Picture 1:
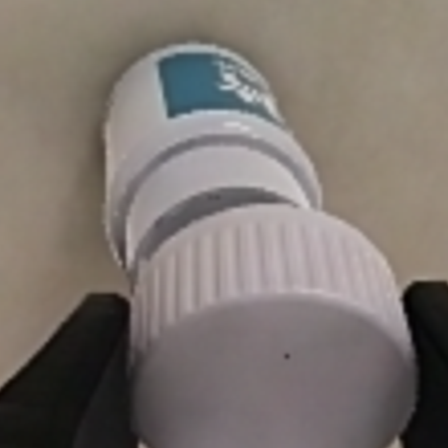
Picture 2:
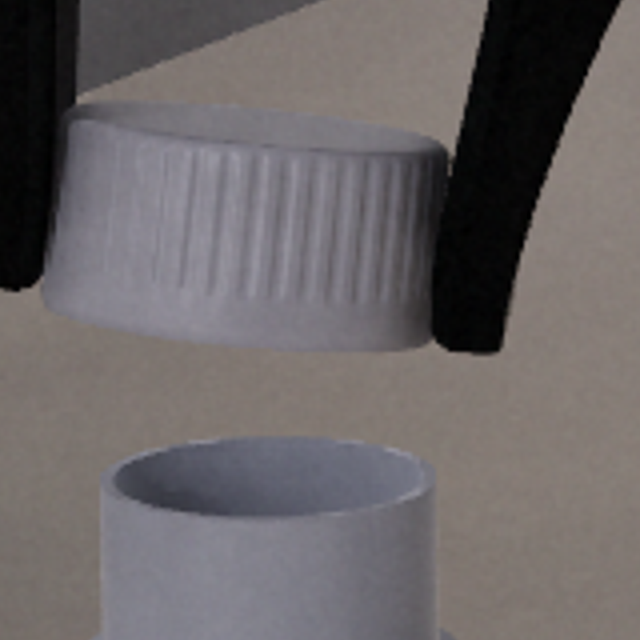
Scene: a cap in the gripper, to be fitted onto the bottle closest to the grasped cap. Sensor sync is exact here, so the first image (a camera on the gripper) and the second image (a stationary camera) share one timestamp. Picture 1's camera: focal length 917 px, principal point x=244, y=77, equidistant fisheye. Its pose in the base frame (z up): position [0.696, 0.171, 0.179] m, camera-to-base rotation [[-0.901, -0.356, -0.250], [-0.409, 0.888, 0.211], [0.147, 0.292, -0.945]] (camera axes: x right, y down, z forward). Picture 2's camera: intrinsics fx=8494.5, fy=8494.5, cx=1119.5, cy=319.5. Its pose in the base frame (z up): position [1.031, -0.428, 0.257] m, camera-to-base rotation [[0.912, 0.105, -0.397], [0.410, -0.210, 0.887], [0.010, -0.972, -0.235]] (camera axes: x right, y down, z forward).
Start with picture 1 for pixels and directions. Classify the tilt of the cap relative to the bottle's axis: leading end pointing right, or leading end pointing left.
right
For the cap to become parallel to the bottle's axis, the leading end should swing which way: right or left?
left
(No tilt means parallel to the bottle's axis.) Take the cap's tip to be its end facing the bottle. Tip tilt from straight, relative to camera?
5.4° toward the camera.
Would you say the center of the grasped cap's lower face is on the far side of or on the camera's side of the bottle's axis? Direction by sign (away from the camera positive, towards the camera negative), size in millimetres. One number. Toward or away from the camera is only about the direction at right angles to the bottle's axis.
-2
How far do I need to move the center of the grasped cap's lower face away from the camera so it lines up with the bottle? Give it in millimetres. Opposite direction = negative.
2
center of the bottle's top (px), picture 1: x=232, y=279
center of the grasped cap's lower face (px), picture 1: x=264, y=313
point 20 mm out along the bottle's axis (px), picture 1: x=253, y=353
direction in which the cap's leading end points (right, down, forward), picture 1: [-0.05, -0.41, 0.91]
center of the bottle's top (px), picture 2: x=268, y=477
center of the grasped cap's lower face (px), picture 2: x=237, y=322
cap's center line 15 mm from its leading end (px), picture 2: x=253, y=159
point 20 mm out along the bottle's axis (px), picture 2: x=265, y=264
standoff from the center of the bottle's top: 15 mm
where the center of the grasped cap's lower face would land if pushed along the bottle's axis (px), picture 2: x=240, y=485
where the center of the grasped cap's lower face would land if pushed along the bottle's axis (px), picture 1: x=247, y=260
